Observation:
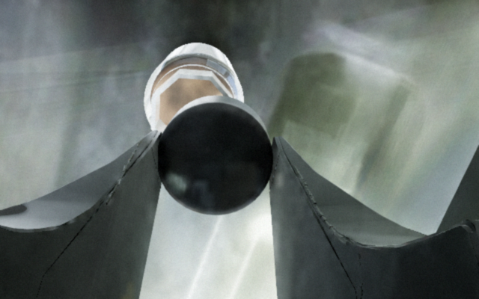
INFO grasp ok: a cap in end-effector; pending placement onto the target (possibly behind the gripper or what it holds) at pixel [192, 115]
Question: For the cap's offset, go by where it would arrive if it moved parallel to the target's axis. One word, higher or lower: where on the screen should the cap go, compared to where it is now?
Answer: higher
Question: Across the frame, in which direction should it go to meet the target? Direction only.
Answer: left
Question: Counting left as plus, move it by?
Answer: 8.3 mm
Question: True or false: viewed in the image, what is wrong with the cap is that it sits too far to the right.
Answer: True
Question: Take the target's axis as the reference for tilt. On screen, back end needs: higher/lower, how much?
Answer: Lower, 4°
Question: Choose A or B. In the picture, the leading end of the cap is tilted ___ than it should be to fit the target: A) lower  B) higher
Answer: A
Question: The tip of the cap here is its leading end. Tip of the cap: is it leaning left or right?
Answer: Right.
